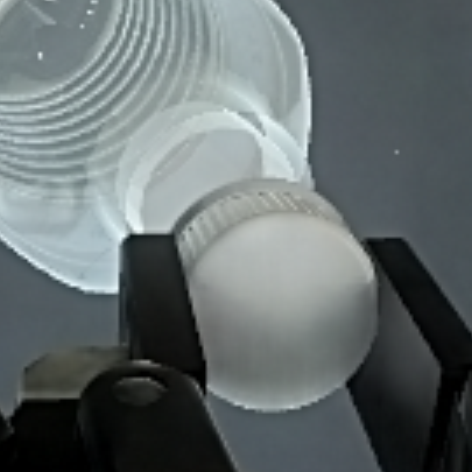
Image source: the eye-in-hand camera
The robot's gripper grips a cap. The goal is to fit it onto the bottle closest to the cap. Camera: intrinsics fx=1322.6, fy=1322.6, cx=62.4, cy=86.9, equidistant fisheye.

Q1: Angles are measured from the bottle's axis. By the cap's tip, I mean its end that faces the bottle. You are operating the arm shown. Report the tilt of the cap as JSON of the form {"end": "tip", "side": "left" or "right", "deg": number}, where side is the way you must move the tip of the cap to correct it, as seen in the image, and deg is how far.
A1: {"end": "tip", "side": "left", "deg": 8.4}
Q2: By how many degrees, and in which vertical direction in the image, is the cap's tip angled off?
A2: 5.9° down
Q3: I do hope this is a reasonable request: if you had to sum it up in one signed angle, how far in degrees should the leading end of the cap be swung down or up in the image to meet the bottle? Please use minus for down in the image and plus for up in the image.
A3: +5.9°
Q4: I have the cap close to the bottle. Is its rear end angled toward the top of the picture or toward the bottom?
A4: Top
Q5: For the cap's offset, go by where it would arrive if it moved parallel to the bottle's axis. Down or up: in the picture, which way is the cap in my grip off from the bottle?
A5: down
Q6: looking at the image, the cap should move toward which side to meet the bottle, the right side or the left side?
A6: the left side
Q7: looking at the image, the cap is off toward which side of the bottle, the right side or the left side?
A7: the right side
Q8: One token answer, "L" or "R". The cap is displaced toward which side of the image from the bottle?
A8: R
